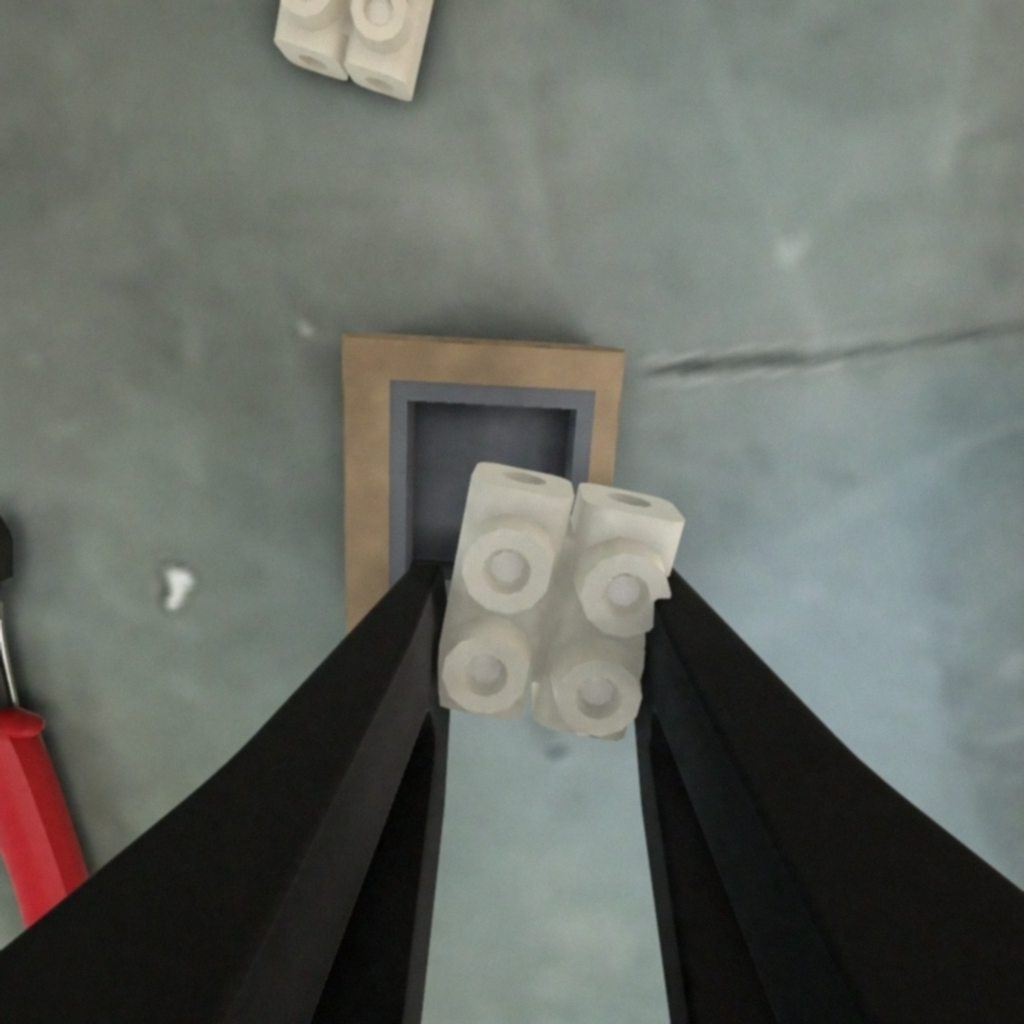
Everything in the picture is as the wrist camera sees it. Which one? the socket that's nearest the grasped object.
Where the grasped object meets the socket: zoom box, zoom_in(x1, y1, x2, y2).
zoom_in(370, 250, 820, 700)
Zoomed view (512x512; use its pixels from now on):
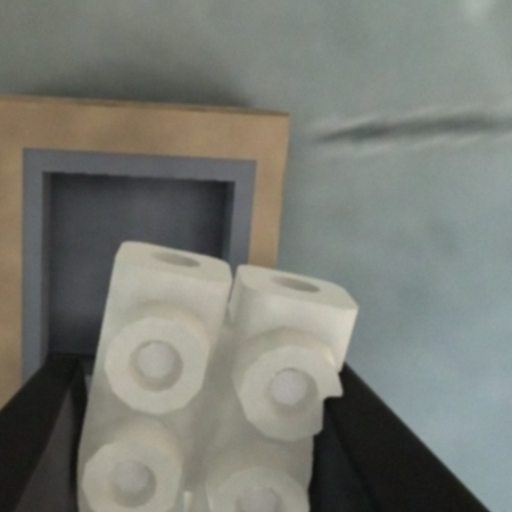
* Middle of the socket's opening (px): (134, 280)
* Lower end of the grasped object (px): (205, 376)
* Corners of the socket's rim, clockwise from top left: (42, 171), (235, 181), (219, 381), (39, 373)
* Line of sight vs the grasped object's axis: 20.4°
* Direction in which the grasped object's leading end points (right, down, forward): [0.04, -0.25, 0.97]
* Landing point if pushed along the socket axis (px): (190, 303)
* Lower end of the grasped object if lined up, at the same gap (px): (130, 346)
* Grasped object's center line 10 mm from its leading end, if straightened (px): (214, 419)

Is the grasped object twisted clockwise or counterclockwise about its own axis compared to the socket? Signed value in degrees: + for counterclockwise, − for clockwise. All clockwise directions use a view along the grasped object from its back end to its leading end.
-8.4

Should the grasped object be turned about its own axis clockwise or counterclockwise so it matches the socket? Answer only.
Counterclockwise

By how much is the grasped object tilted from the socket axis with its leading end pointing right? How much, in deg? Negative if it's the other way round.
3.3

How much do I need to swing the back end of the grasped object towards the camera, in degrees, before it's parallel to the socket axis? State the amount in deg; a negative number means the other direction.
-1.2

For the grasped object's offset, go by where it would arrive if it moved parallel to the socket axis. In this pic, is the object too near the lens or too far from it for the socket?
Too far

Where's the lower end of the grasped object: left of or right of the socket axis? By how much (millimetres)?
Right, 7.1 mm

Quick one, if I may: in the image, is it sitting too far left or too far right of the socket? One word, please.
right
